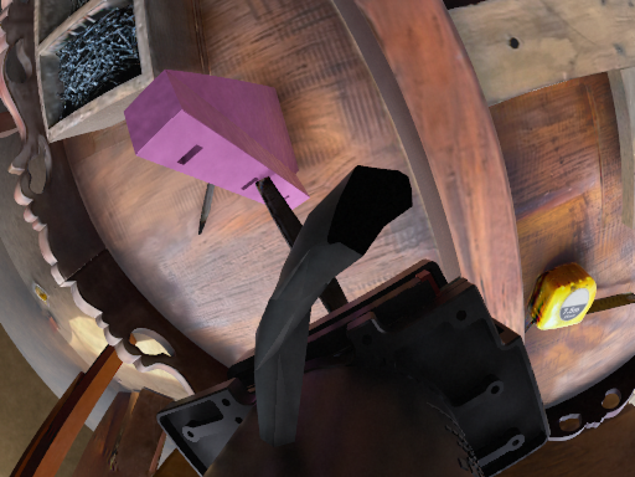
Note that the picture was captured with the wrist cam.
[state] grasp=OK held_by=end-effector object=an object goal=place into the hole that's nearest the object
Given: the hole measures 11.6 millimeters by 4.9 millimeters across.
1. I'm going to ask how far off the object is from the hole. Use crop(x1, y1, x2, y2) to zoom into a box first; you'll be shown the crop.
crop(190, 120, 320, 250)
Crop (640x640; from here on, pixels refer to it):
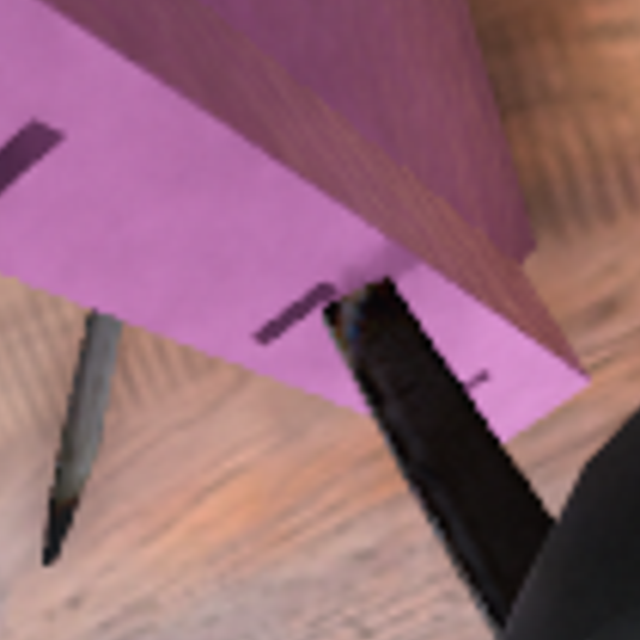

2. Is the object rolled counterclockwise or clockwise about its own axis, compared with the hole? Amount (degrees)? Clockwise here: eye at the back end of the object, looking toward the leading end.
Hard to tell from this view: somewhere between 29 degrees clockwise and 3 degrees counterclockwise. I'd look again from closer, or from another side.

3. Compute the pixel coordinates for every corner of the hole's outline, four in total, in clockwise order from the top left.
(247, 338), (325, 279), (342, 289), (266, 346)

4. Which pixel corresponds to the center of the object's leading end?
(355, 297)

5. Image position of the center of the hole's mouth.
(295, 313)

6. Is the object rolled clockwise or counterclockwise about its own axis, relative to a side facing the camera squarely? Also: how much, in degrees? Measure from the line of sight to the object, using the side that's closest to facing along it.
Unclear from this view: probably between 28 degrees clockwise and 4 degrees counterclockwise. I'd look again from closer, or from another side.

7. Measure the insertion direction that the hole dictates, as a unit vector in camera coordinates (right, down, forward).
[-0.52, -0.84, 0.16]

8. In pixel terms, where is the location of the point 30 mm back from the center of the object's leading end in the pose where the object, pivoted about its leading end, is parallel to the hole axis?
(480, 511)

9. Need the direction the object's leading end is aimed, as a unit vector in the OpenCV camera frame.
[-0.52, -0.84, 0.16]

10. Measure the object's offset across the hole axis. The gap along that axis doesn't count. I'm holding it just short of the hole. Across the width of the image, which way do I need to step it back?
To the left.

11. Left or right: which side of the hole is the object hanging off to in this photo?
right

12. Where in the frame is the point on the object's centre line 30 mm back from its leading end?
(480, 511)

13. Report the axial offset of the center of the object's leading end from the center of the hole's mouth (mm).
1 mm

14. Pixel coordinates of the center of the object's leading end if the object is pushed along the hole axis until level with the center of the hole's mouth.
(350, 288)
